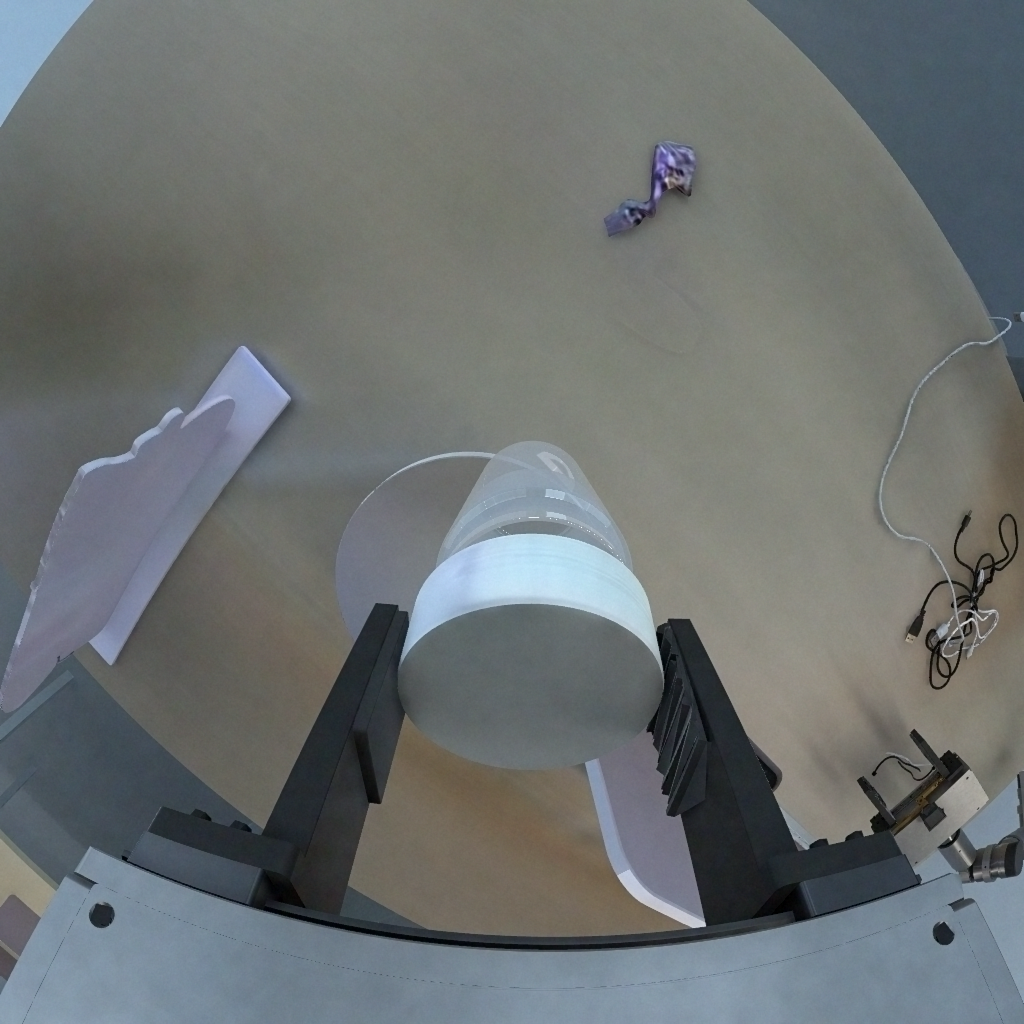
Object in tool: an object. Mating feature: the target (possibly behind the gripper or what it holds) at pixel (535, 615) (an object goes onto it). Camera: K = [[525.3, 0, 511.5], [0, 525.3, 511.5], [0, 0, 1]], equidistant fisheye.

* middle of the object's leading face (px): (532, 632)
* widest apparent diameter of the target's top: 204 px
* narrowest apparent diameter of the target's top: 181 px
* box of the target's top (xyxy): [432, 516, 636, 697]
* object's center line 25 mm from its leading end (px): (531, 699)
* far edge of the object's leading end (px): (535, 705)
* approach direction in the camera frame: [0.02, -0.27, 0.96]
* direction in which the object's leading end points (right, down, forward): [0.04, -0.52, 0.86]
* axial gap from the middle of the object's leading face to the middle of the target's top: 12 mm
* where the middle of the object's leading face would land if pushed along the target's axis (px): (531, 614)
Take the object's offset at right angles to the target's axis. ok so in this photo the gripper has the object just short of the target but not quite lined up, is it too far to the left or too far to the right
too far to the left
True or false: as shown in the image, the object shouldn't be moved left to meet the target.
True
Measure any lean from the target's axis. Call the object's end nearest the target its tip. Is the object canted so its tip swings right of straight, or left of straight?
Right
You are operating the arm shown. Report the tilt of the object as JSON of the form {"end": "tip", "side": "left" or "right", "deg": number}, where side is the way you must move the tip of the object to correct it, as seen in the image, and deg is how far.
{"end": "tip", "side": "left", "deg": 1.6}
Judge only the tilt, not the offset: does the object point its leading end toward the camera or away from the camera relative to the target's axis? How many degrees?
toward, 15.2°
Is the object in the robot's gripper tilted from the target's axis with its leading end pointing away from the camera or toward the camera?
toward
